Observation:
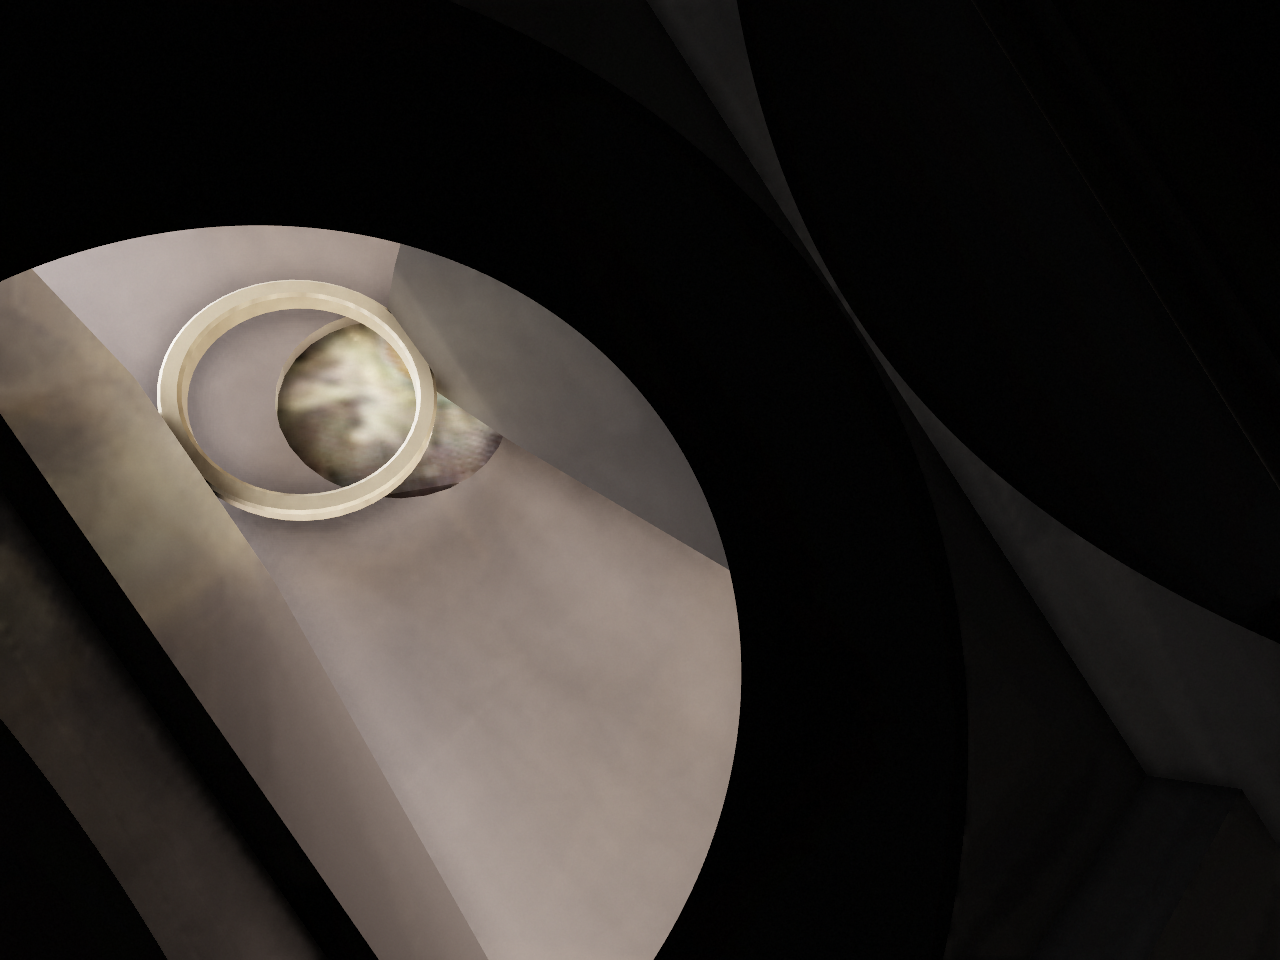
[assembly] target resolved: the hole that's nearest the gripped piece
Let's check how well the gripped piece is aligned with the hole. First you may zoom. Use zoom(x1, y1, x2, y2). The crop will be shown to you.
zoom(20, 10, 780, 770)
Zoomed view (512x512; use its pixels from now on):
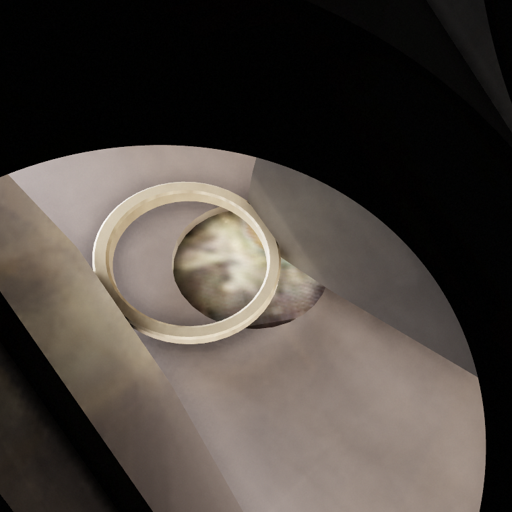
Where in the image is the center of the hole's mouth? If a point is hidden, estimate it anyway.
(254, 261)
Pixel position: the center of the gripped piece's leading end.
(193, 263)
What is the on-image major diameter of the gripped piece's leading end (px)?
183
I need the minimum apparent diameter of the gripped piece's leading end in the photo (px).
153
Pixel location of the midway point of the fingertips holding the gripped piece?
(199, 266)
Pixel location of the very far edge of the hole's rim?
(248, 202)
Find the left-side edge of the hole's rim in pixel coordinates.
(171, 263)
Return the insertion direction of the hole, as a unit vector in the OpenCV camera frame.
[-0.29, 0.45, 0.84]
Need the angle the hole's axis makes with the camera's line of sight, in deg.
33
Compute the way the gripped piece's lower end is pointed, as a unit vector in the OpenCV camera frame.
[-0.32, 0.31, 0.90]
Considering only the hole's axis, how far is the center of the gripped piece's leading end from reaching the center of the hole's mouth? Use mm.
6.6 mm
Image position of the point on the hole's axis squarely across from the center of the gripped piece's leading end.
(254, 243)
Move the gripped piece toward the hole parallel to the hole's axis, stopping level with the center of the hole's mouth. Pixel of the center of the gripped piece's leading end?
(196, 282)
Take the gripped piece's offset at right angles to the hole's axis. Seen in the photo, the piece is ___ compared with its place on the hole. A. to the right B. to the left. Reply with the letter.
B
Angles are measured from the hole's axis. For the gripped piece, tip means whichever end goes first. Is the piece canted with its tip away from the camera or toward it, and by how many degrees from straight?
Tip away from the camera, 9°
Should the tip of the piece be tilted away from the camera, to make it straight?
No
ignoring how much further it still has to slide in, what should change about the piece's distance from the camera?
make it farther
